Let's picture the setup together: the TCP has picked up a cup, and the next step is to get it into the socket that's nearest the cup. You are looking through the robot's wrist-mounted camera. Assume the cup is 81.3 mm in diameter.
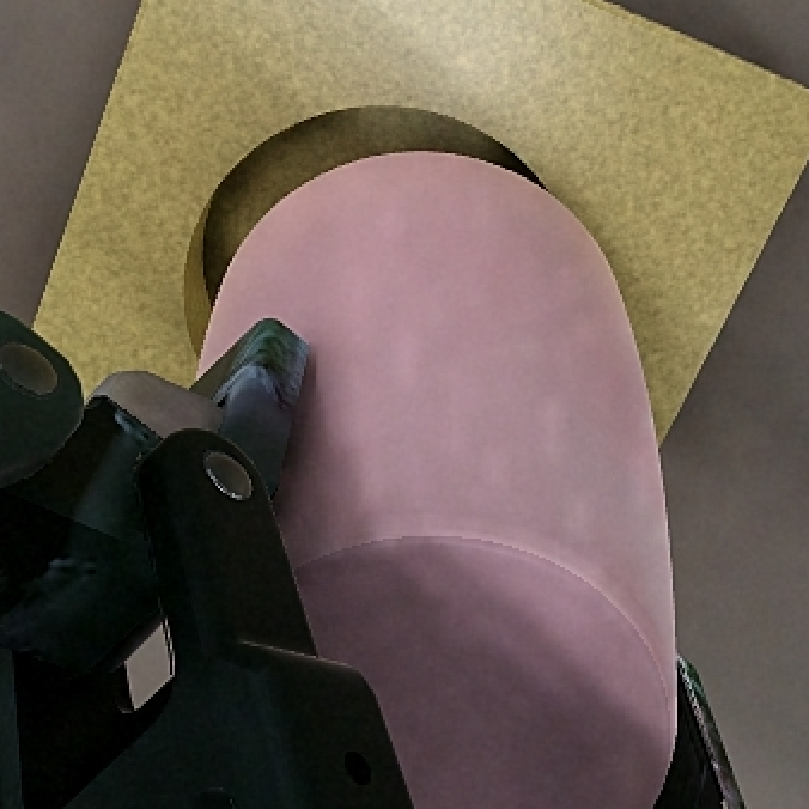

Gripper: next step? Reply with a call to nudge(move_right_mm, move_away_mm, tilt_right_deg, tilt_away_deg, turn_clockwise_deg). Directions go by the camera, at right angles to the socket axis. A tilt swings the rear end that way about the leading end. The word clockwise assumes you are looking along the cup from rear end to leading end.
nudge(-7.4, -4.1, 1, 0, 0)
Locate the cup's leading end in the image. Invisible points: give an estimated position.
[420, 351]
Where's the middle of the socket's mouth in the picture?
[383, 299]
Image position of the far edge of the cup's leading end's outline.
[422, 532]
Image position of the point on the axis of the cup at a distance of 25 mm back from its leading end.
[421, 408]
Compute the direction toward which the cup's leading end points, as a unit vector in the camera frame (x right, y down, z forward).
[-0.04, -0.28, 0.96]
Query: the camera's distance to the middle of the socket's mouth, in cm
23.0 cm
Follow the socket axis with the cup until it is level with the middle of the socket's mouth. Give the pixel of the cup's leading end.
[418, 317]
